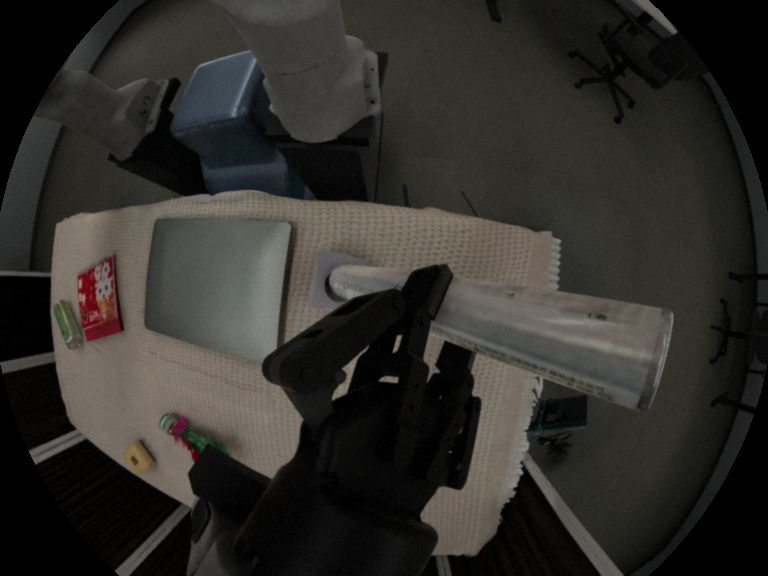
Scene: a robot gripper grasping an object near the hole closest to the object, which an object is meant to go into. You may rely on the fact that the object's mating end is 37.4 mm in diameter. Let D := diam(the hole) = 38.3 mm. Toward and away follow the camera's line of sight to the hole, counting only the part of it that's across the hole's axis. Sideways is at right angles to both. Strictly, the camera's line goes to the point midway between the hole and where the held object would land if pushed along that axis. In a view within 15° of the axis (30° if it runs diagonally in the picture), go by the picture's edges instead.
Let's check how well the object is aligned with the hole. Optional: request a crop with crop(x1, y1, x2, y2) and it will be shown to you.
crop(300, 220, 400, 320)
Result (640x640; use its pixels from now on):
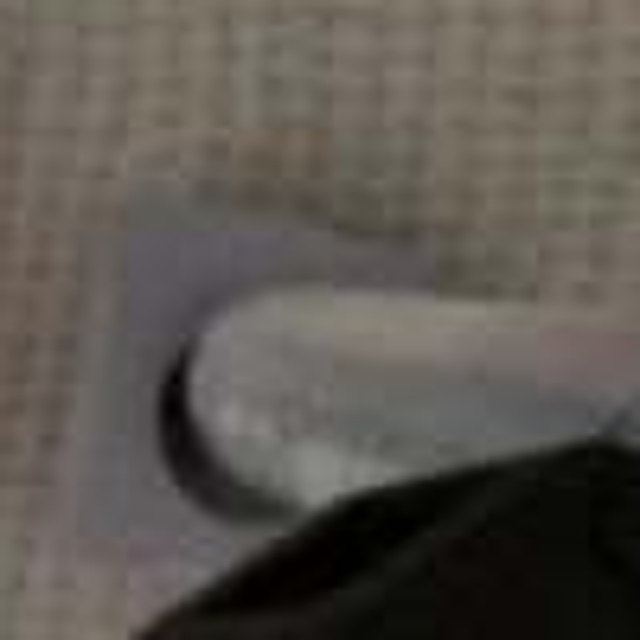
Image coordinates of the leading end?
(279, 385)
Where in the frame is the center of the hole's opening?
(255, 425)
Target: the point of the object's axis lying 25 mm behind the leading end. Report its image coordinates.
(330, 399)
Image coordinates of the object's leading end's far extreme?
(365, 349)
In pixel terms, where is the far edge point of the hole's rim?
(339, 386)
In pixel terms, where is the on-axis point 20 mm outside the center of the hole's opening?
(292, 409)
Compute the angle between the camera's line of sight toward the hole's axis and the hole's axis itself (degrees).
21
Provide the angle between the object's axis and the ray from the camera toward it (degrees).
21
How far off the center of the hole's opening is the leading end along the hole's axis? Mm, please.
Can't tell exactly from this far: about 0 to 34 mm. A closer look would settle it.
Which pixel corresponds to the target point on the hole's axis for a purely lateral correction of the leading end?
(270, 418)
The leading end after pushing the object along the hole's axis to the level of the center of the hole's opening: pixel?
(264, 392)
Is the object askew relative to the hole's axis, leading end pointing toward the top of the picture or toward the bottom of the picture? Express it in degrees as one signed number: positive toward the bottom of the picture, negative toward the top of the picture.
-14
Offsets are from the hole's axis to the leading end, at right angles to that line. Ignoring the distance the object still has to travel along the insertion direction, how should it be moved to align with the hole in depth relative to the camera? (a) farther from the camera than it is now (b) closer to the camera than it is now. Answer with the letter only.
b
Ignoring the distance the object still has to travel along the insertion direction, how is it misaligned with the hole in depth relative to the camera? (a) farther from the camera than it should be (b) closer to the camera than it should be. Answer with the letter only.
a
